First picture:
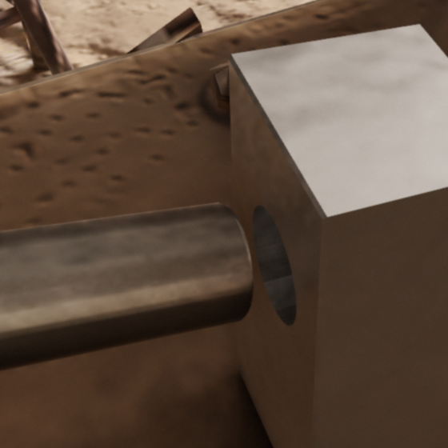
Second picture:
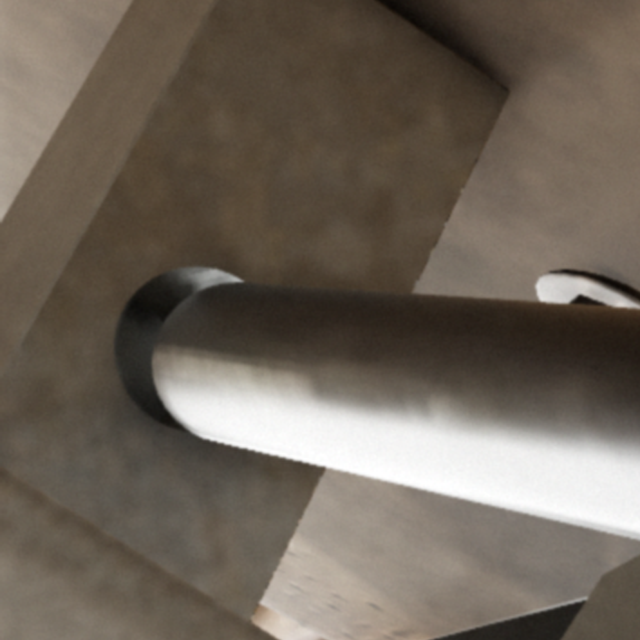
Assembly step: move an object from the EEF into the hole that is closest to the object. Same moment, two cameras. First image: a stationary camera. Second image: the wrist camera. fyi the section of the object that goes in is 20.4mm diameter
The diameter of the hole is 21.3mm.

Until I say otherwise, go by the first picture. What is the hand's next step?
Tilt the object's rear end 5° down in the image and 8° away from the camera, pivoting on its leading end. Shift the object 0.25 cm down in the image and 0.07 cm towards the camera. Then push it straight in.

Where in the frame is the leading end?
(230, 261)

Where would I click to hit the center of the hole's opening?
(273, 265)

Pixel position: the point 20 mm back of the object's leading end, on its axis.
(105, 282)

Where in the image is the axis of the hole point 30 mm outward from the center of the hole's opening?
(85, 316)

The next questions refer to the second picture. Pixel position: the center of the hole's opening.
(200, 349)

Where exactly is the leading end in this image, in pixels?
(235, 362)

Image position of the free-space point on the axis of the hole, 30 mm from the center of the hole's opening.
(311, 328)

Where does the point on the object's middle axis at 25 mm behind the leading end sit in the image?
(308, 372)

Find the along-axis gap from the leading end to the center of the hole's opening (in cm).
0.66

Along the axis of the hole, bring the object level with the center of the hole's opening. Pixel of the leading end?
(212, 366)

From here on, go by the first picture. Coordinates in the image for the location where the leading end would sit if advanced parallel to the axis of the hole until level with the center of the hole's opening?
(268, 251)
